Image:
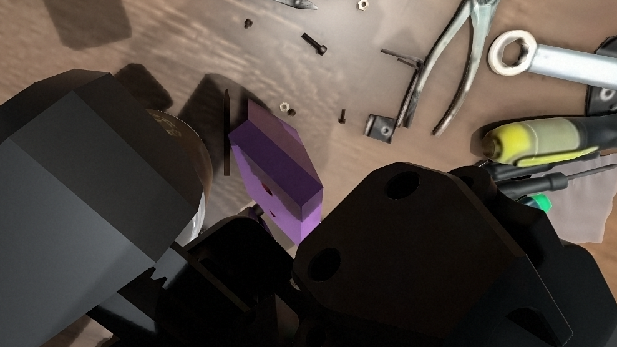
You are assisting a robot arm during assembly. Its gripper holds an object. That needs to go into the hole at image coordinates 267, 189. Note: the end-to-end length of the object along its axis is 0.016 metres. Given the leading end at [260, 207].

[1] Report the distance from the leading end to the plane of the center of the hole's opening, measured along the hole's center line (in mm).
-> 12.3 mm

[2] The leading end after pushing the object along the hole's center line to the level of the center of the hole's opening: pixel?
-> [278, 192]

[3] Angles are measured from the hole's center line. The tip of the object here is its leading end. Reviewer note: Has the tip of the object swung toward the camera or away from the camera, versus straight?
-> The tip has swung 12° toward the camera.

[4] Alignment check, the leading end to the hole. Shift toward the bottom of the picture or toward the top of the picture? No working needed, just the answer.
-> up

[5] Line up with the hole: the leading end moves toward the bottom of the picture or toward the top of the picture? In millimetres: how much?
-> up, 5.4 mm

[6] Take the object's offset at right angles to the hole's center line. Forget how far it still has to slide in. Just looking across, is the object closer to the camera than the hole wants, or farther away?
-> closer

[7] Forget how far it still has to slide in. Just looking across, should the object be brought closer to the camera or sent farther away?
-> farther away
